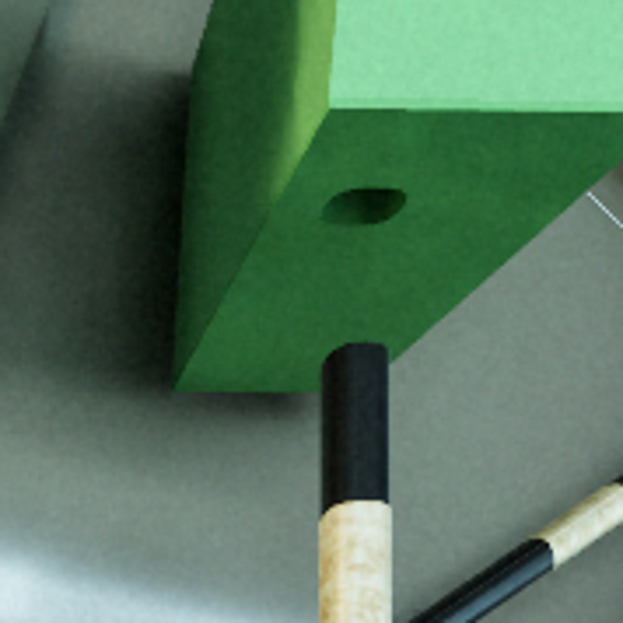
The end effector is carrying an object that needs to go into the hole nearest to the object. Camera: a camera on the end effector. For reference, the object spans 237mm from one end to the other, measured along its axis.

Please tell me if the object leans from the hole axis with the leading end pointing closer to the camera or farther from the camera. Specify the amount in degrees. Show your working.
If it were straight, the object would be seen about 73° from end-on
It's seen about 61° from end-on
Its tail end leans 73 - 61 = 12° closer to the camera, so its leading end points farther from the camera
So: 12° farther
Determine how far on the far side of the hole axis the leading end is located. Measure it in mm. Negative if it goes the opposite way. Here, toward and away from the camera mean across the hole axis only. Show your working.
Leading end at (353, 356), hole at (362, 207)
Gap along the axis ≈ 13.4 mm
Pushed straight in, it lands at (367, 226)
Its miss has a component of 20.0 px farther from the camera
Scale that way ≈ 4.15 px/mm
Offset = 20.0 / 4.15 = 4.8 mm
So: 4.8
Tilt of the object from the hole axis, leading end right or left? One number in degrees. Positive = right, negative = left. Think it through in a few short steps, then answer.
Leading end at (353, 356)
20 mm back along its center line: (354, 524)
If it were straight, that would be at (335, 536)
The difference has a component of 17.2 px right
At about 8.78 px/mm, that's 17.2 / 8.78 = 2.0 mm
Its tail end leans asin(2.0 / 20) = 6° that way, so its leading end points left
So: -6
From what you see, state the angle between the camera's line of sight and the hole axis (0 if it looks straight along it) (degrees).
68
